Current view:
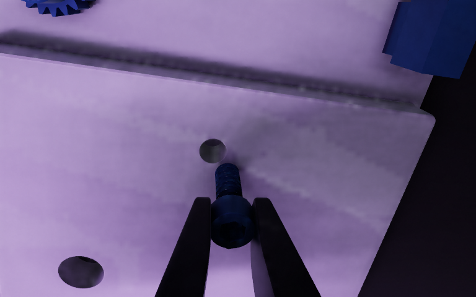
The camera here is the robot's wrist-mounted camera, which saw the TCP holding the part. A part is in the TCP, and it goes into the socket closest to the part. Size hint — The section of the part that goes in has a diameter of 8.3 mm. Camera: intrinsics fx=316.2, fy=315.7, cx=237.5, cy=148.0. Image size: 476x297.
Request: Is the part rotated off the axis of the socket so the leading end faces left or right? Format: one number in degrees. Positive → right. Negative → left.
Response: 1

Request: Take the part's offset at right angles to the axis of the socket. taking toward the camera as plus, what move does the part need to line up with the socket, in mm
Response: +7.6 mm

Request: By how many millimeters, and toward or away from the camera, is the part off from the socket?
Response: 7.6 mm away from the camera.

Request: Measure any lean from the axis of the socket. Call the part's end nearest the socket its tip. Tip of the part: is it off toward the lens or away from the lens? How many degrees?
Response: Toward the lens, 4°

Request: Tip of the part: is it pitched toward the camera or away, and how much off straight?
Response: Toward, 4°

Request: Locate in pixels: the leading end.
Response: (226, 172)

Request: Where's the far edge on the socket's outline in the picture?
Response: (214, 163)

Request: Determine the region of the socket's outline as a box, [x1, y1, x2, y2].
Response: [199, 139, 226, 163]

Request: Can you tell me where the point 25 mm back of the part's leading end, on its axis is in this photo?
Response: (231, 222)

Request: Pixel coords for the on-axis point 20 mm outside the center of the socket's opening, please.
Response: (214, 182)

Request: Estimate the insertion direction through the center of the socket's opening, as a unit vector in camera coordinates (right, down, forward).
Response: [-0.09, -0.42, 0.90]

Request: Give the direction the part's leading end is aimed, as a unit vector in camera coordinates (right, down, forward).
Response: [-0.08, -0.49, 0.87]

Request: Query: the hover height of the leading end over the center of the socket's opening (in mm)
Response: 1.6 mm

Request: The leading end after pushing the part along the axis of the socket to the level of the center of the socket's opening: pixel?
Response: (226, 170)
